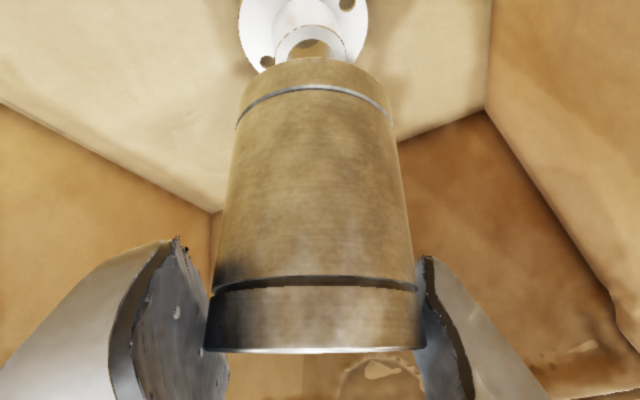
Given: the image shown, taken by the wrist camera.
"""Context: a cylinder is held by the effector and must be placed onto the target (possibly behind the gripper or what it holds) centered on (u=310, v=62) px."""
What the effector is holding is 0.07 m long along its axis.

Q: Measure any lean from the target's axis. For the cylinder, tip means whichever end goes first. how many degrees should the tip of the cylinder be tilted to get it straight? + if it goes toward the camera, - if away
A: -4.8°
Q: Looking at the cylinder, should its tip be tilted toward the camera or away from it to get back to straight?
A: away
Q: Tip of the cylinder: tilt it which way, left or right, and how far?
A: 8.5° to the left
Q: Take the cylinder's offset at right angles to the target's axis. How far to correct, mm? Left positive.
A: -3 mm
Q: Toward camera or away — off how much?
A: 3 mm away from the camera.
